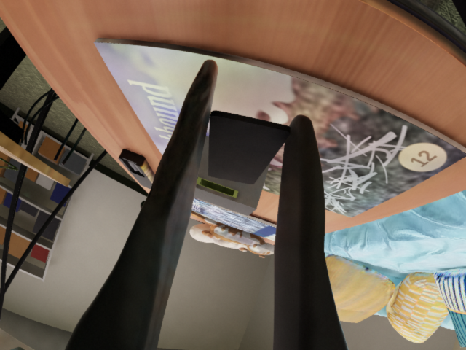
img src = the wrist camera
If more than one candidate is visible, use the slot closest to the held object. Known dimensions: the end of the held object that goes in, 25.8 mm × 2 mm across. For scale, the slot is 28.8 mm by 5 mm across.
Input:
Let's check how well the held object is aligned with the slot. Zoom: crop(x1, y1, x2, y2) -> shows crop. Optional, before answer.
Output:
crop(160, 60, 320, 220)
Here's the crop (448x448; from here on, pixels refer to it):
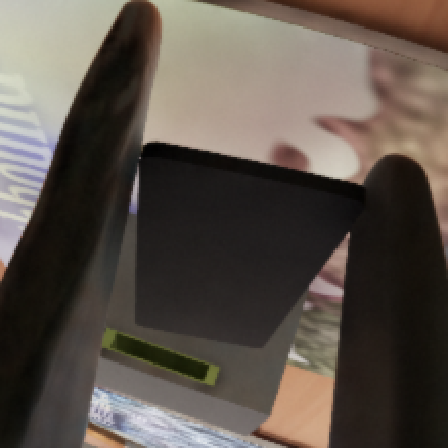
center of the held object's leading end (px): (199, 333)
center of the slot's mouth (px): (159, 356)
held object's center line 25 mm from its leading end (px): (214, 293)
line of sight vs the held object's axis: 16 degrees
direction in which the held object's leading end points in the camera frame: [-0.10, 0.28, 0.95]
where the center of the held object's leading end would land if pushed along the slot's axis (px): (176, 394)
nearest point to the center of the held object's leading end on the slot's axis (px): (175, 280)

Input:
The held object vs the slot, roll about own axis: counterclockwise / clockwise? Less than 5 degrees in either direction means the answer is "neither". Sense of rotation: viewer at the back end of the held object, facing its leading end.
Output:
counterclockwise

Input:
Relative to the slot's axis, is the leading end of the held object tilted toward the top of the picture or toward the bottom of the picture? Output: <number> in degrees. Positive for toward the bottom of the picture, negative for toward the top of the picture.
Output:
-1

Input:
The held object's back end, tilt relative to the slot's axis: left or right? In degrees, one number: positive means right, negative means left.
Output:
-1

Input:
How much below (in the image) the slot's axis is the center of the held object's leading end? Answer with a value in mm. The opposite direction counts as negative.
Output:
11.2

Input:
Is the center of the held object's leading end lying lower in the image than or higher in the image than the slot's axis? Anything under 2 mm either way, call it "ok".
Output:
lower

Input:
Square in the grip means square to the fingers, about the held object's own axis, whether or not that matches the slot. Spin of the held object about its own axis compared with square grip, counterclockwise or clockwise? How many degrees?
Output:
0 degrees
